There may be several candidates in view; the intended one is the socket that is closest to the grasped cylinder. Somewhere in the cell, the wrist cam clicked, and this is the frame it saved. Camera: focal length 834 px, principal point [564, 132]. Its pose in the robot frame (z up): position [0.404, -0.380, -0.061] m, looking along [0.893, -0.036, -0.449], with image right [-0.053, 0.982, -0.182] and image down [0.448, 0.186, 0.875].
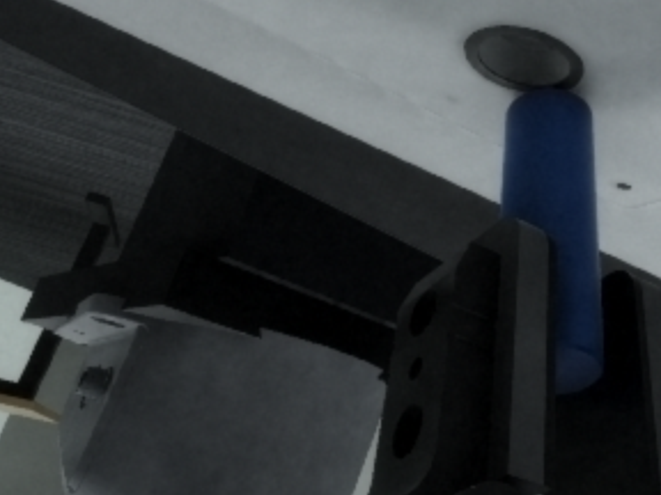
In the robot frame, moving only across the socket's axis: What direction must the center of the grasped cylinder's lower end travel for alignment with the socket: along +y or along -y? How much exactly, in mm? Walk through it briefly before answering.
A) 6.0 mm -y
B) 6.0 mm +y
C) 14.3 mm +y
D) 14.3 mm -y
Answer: Move right ≈ -6.7 mm, along [0.09, 1.00, 0.00]
Move to the far side ≈ -8.3 mm, along [1.00, -0.09, 0.00]
y: -6.7 × 1.0 + -8.3 × -0.09 = -6.0 mm
So: A
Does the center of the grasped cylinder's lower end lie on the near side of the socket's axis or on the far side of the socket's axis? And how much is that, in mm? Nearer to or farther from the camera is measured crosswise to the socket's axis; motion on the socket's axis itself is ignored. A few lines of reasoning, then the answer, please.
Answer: Leading end at [549, 117], socket at [523, 62]
Gap along the axis ≈ 5.2 mm
Pushed straight in, it lands at [554, 92]
Its miss has a component of 23.0 px to the far side
Scale that way ≈ 2.76 px/mm
Offset = 23.0 / 2.76 = 8.3 mm
So: far side, 8.3 mm
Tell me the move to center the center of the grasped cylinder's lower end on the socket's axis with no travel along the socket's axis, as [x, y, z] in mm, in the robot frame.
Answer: [-8.9, -5.9, 0.0]
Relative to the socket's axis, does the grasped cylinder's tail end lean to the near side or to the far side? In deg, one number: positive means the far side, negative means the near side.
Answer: -17
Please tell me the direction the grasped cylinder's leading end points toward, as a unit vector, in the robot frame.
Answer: [0.28, -0.18, -0.94]
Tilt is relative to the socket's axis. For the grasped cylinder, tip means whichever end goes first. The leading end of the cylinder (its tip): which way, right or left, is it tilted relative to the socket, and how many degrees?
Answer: Left, 9°
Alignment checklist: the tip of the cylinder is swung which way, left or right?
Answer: left
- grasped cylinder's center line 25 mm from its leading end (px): [550, 227]
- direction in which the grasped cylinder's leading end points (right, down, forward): [-0.02, -0.73, 0.68]
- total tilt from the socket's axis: 19°
